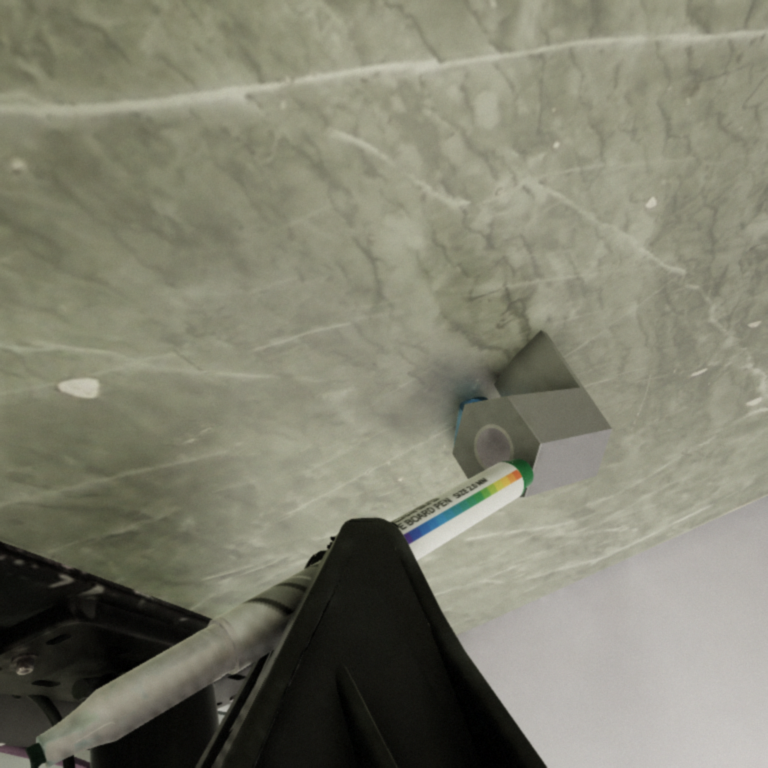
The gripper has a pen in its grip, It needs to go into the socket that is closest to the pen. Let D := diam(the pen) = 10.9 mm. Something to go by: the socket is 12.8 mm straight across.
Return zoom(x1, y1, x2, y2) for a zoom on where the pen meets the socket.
zoom(410, 370, 610, 570)
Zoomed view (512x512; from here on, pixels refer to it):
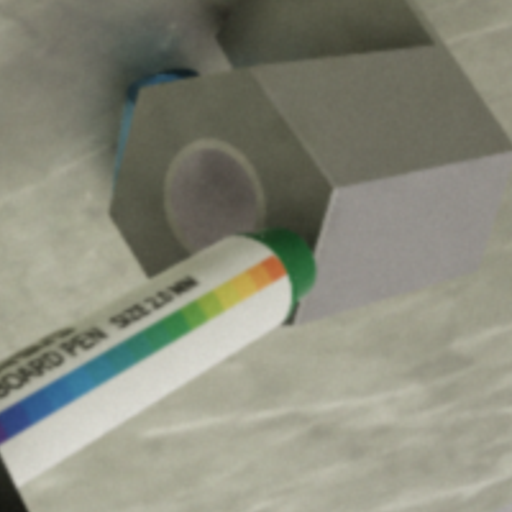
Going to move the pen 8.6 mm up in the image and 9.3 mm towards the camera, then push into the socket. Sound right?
Not yet. That move goes the wrong way. Tilt the pen's rear end 9° up in the image, pivoting on its leading end. Shift the pen 8.6 mm up in the image and 9.3 mm away from the camera. Then push it straight in.
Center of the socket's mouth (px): (213, 202)
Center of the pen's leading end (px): (283, 262)
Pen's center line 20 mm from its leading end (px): (183, 320)
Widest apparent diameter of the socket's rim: 108 px
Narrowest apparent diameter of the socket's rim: 84 px
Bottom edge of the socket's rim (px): (226, 255)
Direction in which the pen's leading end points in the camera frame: [0.68, -0.20, 0.70]
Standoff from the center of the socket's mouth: 1.9 mm
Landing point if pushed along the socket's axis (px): (293, 260)
